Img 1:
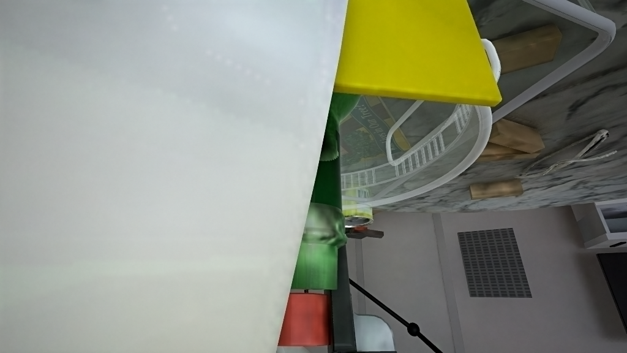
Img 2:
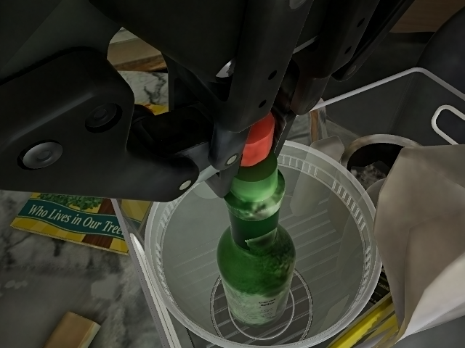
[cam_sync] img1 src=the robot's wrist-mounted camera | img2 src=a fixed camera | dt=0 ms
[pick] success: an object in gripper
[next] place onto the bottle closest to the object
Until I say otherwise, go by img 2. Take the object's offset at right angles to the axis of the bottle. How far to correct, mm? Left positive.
-3.3 mm
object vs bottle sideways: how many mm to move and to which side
3.3 mm, right
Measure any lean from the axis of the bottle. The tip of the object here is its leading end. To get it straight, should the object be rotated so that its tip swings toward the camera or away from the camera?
Toward the camera
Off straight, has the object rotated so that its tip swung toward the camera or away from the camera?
Away from the camera
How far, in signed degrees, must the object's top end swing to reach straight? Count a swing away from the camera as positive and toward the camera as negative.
+5°
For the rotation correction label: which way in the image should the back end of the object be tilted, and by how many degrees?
Left, 4°
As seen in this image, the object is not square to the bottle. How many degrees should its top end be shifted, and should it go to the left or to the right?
4 degrees, to the left
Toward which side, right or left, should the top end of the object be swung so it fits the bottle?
left
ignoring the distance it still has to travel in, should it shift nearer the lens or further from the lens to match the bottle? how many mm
nearer the lens, 8.3 mm
